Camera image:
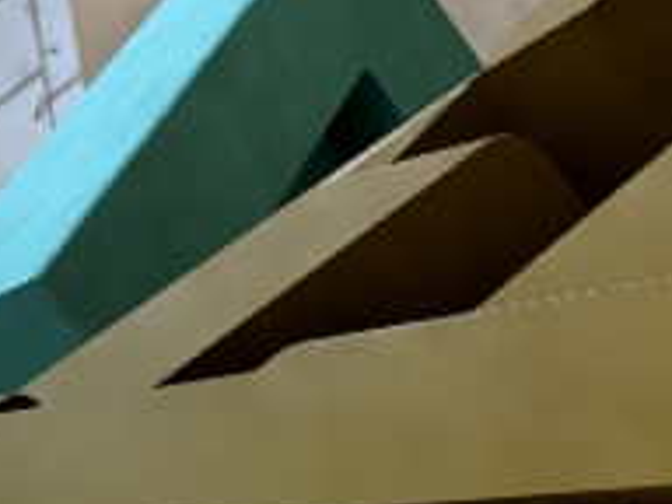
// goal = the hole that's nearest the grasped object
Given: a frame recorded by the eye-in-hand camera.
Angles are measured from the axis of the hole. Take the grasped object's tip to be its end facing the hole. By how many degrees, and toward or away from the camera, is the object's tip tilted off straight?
10 degrees, away from the camera.
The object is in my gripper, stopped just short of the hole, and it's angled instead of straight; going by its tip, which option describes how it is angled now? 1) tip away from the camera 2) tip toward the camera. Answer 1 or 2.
1
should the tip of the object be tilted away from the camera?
no
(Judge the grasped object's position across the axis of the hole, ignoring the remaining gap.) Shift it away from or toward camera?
Away
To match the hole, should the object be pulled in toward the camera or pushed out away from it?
Pushed out
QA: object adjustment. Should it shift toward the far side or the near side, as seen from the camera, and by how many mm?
Far side, 10.8 mm
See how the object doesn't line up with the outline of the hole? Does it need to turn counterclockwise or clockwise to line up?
counterclockwise
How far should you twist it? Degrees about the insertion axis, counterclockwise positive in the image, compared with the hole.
+13
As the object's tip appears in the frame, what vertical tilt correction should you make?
Tip tilted down
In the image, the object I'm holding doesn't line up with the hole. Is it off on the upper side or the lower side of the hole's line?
lower
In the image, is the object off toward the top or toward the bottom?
Bottom
